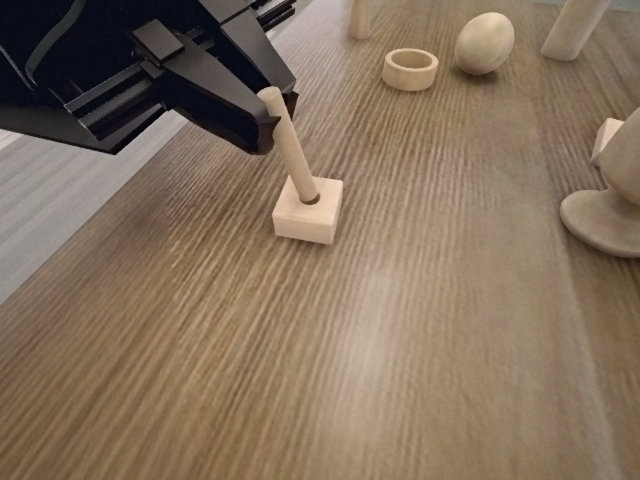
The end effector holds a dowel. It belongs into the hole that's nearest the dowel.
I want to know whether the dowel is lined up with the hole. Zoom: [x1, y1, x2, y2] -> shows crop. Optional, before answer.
[260, 140, 360, 240]
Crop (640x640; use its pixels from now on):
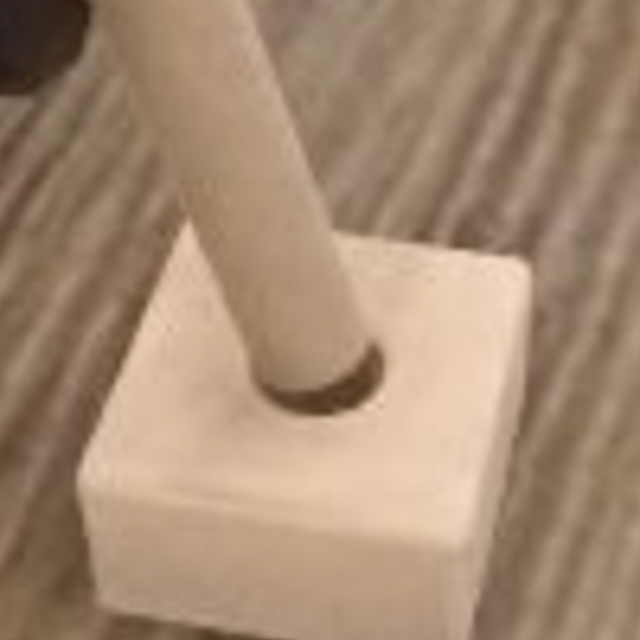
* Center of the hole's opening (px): (318, 363)
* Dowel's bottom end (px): (311, 349)
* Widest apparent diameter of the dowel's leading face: 121 px
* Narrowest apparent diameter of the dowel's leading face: 80 px
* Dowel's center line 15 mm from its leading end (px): (249, 190)
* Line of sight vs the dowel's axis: 49°
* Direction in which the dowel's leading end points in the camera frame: [0.25, 0.60, 0.76]
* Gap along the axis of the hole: 2 mm
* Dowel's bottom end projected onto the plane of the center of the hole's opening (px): (312, 369)
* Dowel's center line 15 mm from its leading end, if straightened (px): (305, 187)

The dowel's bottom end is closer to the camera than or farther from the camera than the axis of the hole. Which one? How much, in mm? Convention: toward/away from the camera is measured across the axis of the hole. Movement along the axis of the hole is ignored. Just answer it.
1 mm closer

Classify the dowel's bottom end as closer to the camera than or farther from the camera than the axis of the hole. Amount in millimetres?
1 mm closer

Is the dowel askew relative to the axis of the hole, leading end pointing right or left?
Right

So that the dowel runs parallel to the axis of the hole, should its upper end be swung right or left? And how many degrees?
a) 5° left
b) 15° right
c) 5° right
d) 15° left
b

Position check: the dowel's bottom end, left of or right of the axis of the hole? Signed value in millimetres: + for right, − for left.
0

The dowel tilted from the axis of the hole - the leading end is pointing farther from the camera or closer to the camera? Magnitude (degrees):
2° closer
